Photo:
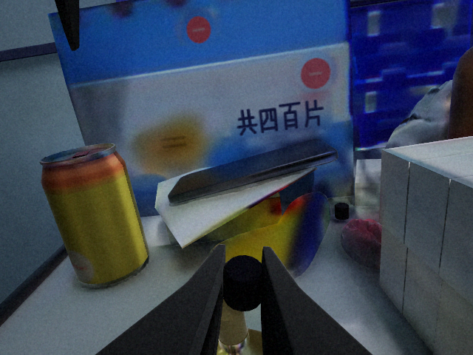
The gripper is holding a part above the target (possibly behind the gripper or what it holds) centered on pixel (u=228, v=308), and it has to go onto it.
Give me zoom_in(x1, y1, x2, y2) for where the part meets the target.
zoom_in(190, 230, 300, 340)
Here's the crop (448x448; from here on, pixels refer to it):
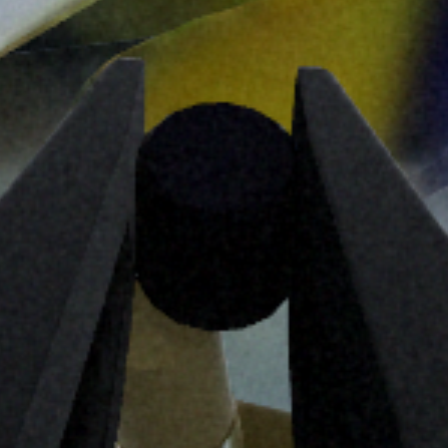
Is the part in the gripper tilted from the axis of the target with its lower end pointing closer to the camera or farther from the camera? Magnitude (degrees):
Farther, 9 degrees
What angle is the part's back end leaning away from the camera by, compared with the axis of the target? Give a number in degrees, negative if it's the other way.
-9
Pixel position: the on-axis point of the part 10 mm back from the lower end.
(219, 186)
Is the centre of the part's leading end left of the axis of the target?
No
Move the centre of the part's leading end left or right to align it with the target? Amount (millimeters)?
Left, 6.2 mm
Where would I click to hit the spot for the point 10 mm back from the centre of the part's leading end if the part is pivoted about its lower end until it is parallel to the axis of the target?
(200, 177)
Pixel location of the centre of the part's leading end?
(215, 266)
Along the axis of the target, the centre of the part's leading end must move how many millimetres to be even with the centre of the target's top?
2.6 mm
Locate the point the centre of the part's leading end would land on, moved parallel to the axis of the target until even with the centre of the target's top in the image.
(219, 288)
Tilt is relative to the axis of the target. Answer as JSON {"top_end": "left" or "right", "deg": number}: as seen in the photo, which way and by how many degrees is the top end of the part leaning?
{"top_end": "right", "deg": 8}
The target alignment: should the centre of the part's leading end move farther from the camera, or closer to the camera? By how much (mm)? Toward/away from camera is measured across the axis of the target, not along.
Closer, 2.3 mm
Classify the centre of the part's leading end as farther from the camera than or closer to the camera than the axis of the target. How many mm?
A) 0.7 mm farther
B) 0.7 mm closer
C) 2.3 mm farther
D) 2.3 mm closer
C
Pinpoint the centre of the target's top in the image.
(156, 319)
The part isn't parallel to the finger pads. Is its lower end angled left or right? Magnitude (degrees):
0 degrees
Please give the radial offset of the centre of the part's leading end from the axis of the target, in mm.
6.6 mm
